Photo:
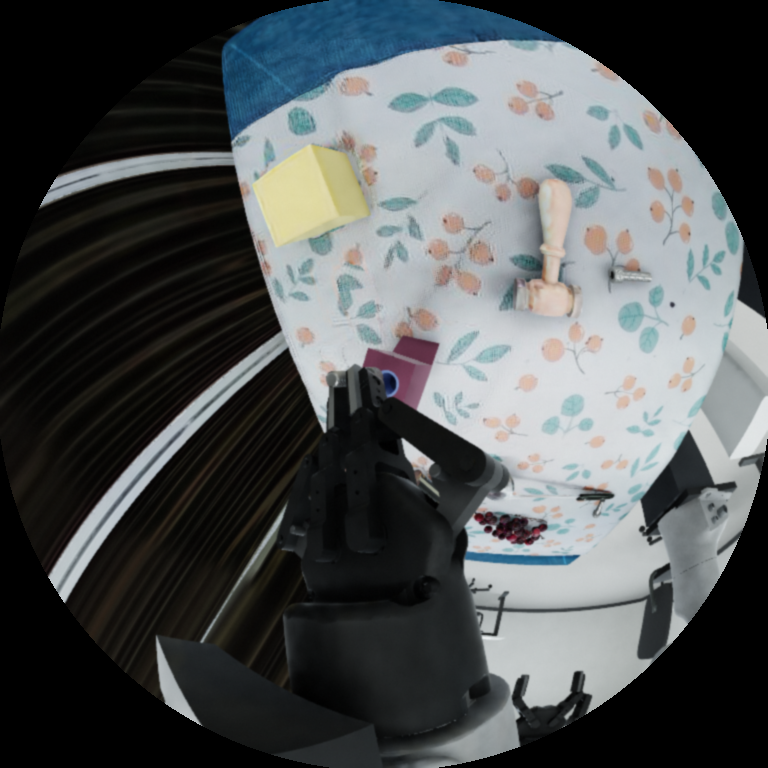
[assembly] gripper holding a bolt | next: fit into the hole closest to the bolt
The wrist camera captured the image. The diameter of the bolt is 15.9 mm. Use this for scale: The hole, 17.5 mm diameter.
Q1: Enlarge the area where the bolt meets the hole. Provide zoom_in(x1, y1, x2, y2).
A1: zoom_in(320, 330, 420, 430)
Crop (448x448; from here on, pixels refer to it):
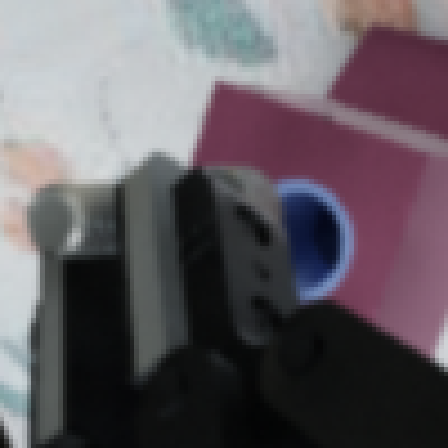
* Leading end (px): (244, 215)
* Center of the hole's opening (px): (295, 241)
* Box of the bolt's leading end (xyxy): [203, 167, 287, 264]
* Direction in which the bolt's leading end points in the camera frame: [0.48, -0.03, 0.88]
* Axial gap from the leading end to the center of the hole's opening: 15.2 mm
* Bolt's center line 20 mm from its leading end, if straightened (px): (186, 219)
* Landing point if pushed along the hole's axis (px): (281, 213)
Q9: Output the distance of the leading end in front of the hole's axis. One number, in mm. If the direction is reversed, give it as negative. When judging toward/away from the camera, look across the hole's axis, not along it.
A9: -2.1
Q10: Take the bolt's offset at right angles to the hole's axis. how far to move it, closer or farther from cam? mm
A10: closer, 2.1 mm
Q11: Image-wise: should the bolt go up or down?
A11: Down
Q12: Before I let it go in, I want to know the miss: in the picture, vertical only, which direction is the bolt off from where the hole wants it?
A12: Up
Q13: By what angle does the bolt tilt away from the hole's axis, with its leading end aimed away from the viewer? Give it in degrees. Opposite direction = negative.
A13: -5
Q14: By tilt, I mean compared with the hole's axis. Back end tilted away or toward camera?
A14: away
